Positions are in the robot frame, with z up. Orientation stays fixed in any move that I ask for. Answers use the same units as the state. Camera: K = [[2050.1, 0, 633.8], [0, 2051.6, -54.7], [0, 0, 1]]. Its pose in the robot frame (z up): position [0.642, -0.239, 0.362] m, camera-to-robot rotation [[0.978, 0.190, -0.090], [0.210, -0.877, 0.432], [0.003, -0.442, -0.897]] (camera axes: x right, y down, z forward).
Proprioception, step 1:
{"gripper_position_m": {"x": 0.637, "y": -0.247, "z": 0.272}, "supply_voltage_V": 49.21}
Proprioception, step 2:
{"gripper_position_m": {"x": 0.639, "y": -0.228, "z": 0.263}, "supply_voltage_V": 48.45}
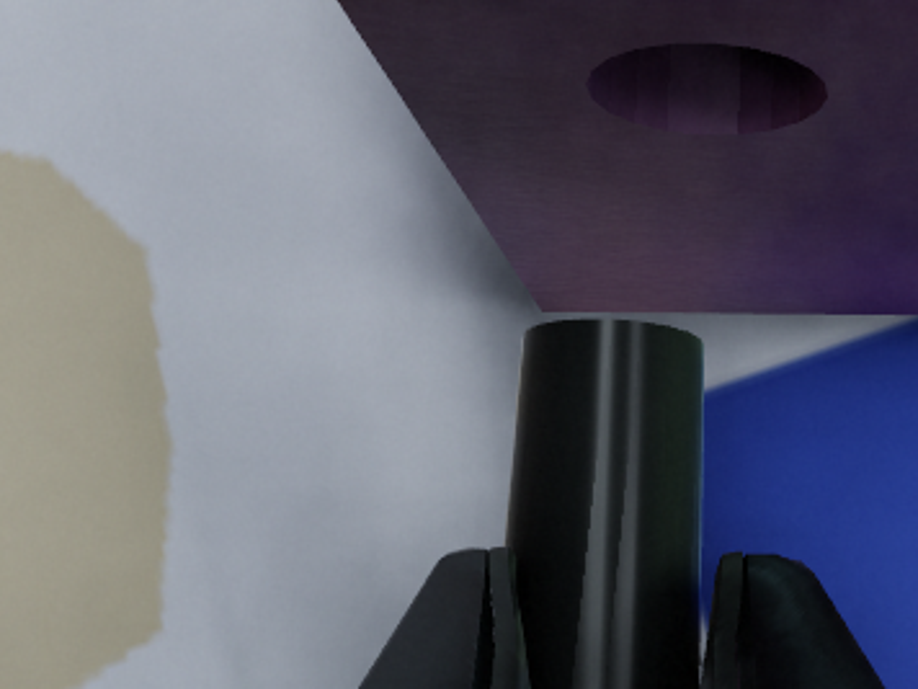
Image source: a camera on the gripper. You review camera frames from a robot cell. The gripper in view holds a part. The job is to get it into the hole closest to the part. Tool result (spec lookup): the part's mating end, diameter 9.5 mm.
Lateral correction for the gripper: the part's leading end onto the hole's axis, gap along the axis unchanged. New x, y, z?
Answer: {"x": 0.643, "y": -0.227, "z": 0.275}
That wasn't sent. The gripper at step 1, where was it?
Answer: {"x": 0.637, "y": -0.247, "z": 0.272}
